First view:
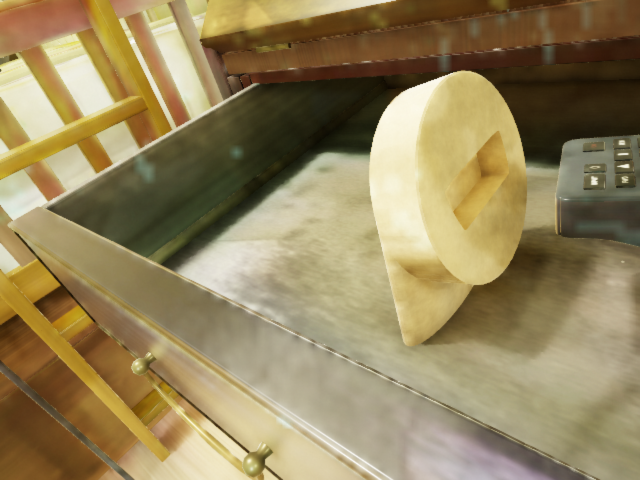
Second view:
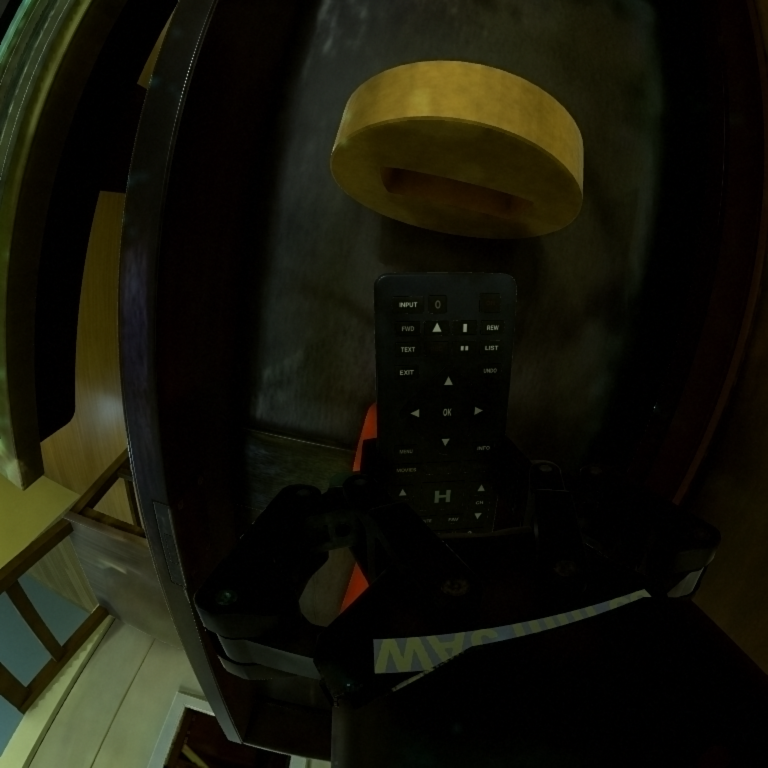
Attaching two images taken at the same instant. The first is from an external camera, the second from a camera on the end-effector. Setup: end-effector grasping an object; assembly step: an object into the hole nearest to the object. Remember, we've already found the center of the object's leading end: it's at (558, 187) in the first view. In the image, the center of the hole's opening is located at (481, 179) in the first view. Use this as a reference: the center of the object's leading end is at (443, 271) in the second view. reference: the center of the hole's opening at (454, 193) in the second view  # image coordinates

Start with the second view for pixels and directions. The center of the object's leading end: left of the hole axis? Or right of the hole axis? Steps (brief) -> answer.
Leading end at (443, 271), hole at (454, 193)
Gap along the axis ≈ 28.6 mm
Pushed straight in, it lands at (455, 203)
Its miss has a component of 2.4 px right
Scale that way ≈ 2.65 px/mm
Offset = 2.4 / 2.65 = 0.9 mm
So: Right
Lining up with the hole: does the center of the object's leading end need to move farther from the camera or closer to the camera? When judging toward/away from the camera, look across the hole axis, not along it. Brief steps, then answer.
The second view: leading end at (443, 271), hole at (454, 193)
The first view: leading end at (558, 187), hole at (481, 179)
Let g be the gap along the axis, d the offset away from the second view's camera, and s the offset to the right in the second view
s ≈ 0.9 mm
In the second view it looks 29.7 mm out along the axis: 0.9 g + 0.44 d = 29.7
In the first view it looks 7.1 mm across the axis (down is positive): 0.83 d - 0.55 s = 7.1
Solving: g = 28.5 mm, d = 9.2 mm
So: Closer
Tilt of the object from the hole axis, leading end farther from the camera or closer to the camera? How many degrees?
Closer, 13 degrees
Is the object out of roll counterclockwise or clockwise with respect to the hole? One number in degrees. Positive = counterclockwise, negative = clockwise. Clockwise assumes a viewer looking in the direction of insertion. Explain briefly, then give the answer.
Across its leading end, its midline runs from (378, 271) to (504, 273)
Matched to the hole, that would run from (378, 271) to (505, 273)
So it's rolled about 2° clockwise
So: -2
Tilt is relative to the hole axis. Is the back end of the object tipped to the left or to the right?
right
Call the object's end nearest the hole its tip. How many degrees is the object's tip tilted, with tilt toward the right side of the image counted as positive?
-10°
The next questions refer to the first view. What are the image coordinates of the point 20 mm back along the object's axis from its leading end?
(621, 185)
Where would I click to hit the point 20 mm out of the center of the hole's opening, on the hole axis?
(528, 172)
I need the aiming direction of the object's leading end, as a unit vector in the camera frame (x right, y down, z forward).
[-0.83, -0.04, 0.56]
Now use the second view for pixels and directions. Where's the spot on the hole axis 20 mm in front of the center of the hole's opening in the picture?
(446, 242)
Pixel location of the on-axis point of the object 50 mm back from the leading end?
(442, 399)
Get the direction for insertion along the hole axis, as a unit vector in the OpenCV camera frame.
[0.18, -0.98, -0.08]
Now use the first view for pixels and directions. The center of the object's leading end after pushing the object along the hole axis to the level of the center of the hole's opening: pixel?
(489, 194)
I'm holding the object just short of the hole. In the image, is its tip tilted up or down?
Up
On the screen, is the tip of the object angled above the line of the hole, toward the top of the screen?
Yes
